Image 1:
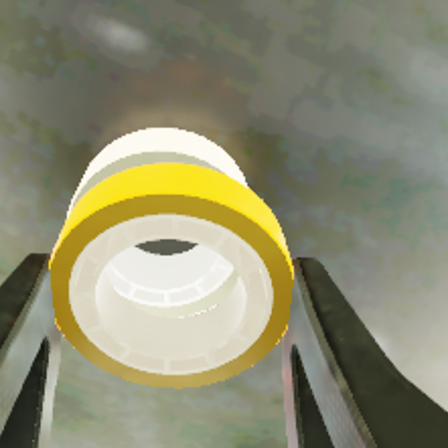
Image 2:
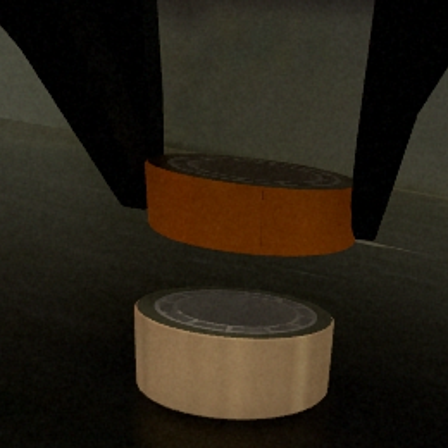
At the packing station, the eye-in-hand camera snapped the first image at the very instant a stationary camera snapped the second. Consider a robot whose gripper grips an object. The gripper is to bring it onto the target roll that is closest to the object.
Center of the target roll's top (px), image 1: [161, 240]
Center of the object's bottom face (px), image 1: [172, 265]
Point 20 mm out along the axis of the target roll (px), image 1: [158, 286]
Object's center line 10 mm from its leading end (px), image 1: [170, 295]
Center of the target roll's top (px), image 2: [238, 309]
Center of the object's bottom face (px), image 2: [256, 230]
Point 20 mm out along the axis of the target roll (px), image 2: [242, 216]
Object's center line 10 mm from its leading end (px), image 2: [256, 181]
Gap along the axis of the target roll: 17 mm
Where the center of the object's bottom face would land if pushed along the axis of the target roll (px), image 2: [252, 307]
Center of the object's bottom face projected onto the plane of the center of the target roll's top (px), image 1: [173, 227]

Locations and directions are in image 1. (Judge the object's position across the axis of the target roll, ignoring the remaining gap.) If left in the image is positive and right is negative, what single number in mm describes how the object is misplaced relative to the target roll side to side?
-2 mm

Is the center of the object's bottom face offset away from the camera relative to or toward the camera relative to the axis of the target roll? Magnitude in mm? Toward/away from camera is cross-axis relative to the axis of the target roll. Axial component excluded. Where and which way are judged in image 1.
Toward, 3 mm

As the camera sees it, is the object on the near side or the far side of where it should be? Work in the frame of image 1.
the near side

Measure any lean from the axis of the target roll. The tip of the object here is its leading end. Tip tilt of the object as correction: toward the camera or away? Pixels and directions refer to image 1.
As correction, the tip should be tilted 4° away from the camera.

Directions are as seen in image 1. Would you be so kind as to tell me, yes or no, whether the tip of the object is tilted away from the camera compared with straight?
No
